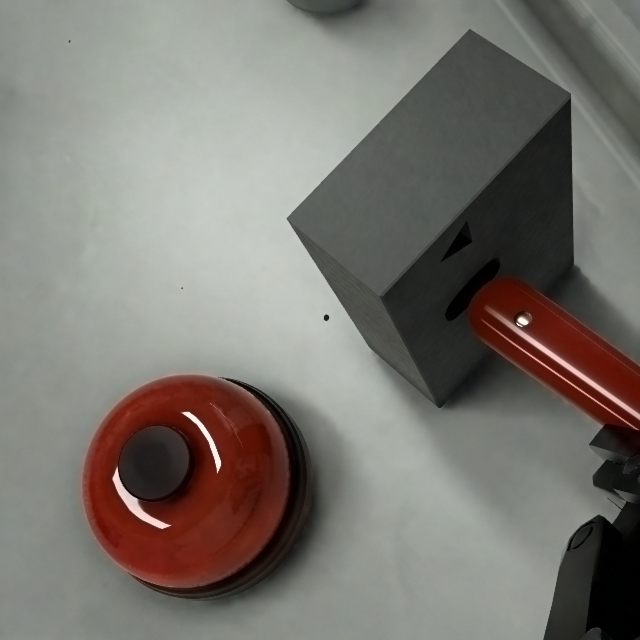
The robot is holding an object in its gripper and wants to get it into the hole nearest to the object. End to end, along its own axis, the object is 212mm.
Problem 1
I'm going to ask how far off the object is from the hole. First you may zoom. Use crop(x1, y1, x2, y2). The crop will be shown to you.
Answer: crop(370, 190, 640, 460)
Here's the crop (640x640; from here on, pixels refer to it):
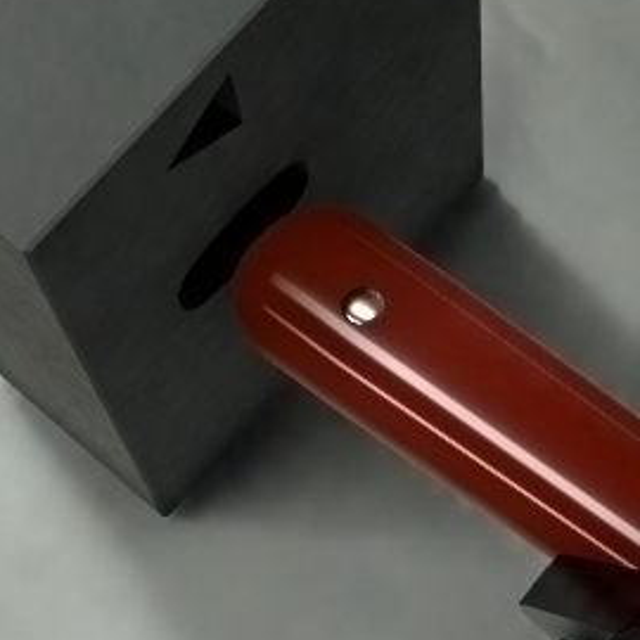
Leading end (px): [257, 246]
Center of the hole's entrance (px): [244, 236]
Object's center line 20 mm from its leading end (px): [392, 343]
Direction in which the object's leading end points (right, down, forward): [-0.63, -0.54, 0.56]
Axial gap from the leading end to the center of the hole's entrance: 1.9 mm
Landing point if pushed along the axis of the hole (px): [244, 236]

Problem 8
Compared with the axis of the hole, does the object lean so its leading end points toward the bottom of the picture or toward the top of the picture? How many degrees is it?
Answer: 2° down

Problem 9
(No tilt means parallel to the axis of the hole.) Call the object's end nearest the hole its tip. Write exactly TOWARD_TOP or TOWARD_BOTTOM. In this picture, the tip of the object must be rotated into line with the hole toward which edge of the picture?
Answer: TOWARD_TOP

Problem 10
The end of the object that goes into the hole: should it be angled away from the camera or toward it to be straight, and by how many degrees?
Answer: Toward the camera, 9°

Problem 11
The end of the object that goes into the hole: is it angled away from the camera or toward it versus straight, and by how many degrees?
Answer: Away from the camera, 9°
